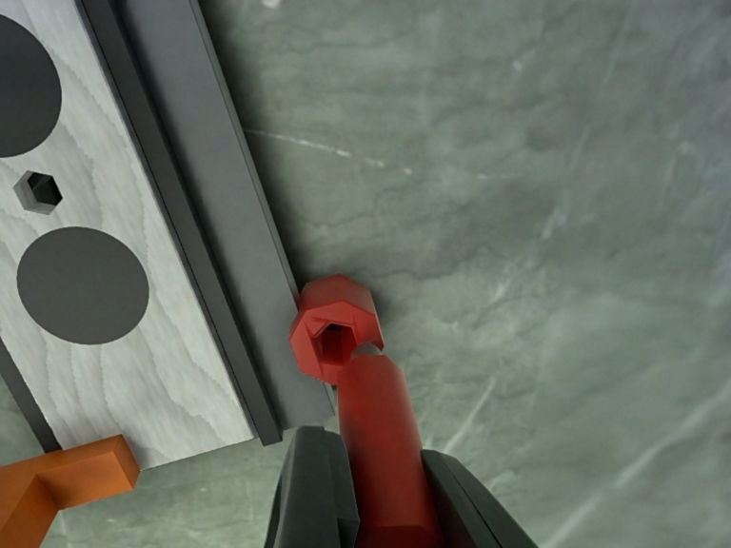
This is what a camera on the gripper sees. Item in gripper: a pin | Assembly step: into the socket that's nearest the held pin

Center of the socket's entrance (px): [337, 344]
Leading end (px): [365, 349]
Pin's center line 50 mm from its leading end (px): [391, 534]
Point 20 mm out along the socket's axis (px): [342, 396]
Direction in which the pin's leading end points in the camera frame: [-0.07, -0.36, 0.93]
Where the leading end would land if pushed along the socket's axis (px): [364, 345]
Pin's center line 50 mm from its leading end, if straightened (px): [397, 531]

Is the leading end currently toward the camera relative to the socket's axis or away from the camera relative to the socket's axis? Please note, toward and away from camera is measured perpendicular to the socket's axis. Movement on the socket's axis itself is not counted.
Away

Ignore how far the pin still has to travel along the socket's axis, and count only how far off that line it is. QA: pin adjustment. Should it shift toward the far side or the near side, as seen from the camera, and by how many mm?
Near side, 1.1 mm

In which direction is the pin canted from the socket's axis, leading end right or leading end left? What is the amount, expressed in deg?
Right, 1°

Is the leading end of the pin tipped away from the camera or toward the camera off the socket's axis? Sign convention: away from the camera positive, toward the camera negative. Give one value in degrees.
0
